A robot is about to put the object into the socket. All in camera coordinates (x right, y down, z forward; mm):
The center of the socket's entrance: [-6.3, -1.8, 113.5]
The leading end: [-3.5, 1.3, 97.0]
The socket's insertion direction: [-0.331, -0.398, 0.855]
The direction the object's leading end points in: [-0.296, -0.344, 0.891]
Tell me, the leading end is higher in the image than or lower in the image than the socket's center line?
higher
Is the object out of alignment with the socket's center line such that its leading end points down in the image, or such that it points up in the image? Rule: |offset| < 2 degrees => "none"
down
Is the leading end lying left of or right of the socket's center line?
left
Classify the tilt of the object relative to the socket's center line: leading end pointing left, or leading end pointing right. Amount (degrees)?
right, 2 degrees
